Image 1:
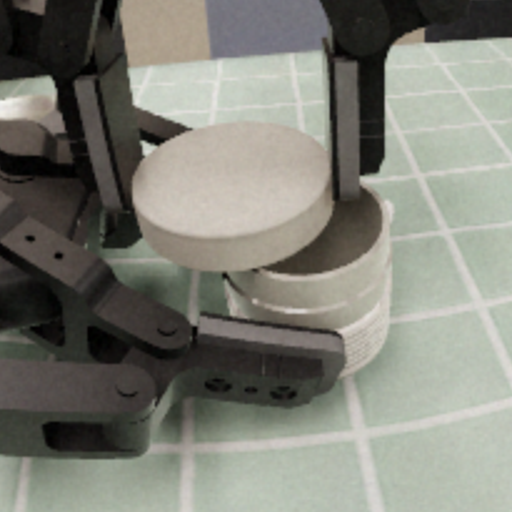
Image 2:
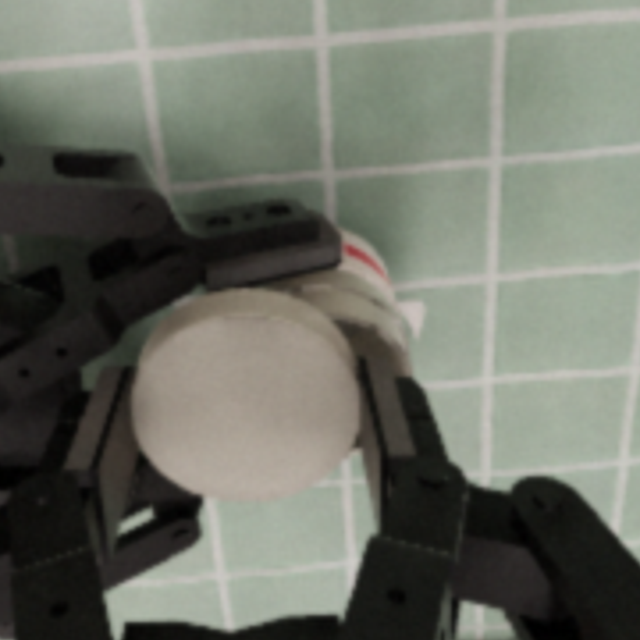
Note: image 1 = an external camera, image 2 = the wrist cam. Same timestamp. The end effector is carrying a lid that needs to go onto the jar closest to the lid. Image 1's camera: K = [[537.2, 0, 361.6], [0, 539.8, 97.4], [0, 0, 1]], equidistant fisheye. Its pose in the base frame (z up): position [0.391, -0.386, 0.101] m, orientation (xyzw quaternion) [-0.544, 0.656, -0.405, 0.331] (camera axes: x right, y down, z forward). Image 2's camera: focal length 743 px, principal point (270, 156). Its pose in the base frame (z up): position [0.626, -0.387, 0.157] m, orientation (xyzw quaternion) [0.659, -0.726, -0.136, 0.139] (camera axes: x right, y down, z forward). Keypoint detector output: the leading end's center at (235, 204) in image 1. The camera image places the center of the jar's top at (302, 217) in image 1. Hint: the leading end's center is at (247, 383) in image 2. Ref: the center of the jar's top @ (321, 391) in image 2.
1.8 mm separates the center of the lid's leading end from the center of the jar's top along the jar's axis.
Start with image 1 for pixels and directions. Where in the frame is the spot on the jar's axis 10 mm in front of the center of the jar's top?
(300, 186)
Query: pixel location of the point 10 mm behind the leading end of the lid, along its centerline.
(230, 173)
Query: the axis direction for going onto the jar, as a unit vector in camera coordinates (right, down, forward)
[-0.01, 0.89, 0.45]
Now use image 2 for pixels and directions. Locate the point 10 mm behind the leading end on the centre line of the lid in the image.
(246, 411)
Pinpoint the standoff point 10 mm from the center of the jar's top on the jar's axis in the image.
(325, 419)
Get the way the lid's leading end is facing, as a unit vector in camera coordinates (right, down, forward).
[-0.01, -0.36, 0.93]
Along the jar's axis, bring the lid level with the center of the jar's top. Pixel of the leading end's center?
(247, 378)
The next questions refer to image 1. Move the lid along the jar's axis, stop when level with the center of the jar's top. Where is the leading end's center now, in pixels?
(236, 209)
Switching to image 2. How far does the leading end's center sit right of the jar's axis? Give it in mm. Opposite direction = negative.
-18.0
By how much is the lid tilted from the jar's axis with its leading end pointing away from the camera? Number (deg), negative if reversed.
+1
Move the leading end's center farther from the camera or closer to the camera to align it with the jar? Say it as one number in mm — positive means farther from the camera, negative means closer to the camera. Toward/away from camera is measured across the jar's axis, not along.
+5.3
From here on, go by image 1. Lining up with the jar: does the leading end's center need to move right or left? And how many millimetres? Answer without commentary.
17.6 mm right
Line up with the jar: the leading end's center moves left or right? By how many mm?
17.6 mm right
